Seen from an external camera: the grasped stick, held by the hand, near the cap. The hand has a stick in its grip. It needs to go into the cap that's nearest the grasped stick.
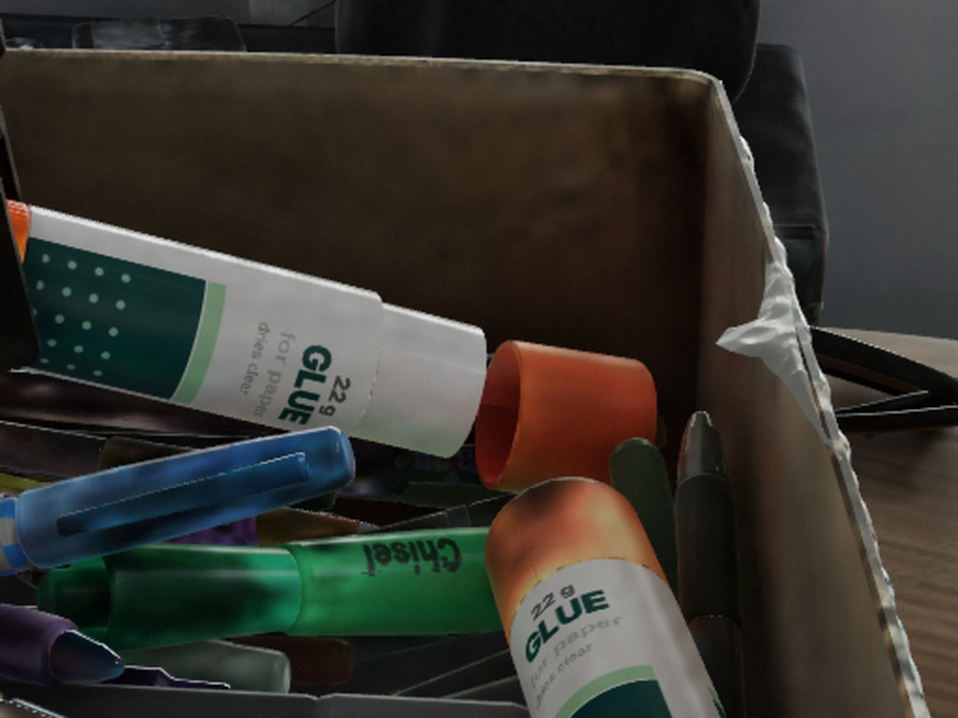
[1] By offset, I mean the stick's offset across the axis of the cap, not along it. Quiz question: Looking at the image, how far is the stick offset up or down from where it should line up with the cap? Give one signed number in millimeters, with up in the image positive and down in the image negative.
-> +3 mm
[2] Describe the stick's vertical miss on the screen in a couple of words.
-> Too far up
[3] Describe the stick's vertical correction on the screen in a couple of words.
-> Move it down
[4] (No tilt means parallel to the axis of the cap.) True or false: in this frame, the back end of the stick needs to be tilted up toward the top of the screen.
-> False
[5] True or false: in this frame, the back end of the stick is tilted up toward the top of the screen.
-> True
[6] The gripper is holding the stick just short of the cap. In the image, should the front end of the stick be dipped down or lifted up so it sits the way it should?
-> up
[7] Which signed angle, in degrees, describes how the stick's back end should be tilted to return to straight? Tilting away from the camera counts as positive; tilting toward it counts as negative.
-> +2°
